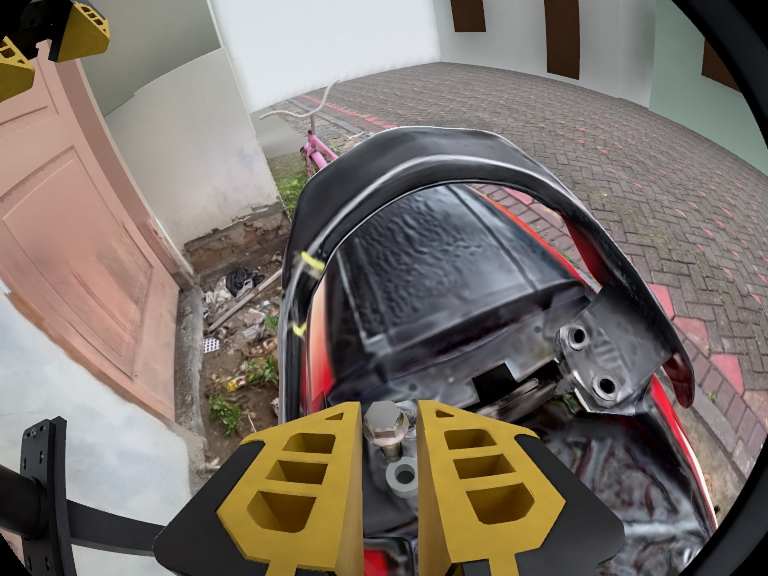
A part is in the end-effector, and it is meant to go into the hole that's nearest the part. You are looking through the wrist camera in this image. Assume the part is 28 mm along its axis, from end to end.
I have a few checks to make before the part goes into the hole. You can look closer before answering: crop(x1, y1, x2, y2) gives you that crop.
crop(340, 400, 440, 500)
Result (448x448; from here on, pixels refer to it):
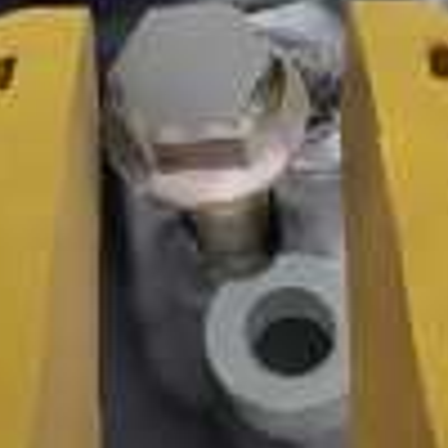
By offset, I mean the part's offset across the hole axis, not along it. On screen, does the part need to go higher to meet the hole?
No
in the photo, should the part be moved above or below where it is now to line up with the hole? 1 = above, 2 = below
2
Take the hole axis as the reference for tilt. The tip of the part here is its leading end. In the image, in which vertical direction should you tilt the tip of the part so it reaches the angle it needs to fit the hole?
Up
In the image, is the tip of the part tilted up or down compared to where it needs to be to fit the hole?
down
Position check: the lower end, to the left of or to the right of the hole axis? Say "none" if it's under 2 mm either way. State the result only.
Left
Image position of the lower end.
[238, 246]
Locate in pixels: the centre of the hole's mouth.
[289, 331]
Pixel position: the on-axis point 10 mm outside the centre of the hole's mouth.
[287, 313]
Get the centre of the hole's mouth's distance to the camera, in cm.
13.2 cm
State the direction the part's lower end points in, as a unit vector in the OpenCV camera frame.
[0.12, 0.81, 0.58]
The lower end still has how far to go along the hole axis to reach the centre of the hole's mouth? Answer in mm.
Can't tell exactly when looking along the axis: roughly 18 to 32 mm. A side view would settle it.
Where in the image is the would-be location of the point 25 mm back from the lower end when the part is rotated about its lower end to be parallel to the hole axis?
[215, 161]
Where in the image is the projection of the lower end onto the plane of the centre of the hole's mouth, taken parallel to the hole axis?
[251, 292]
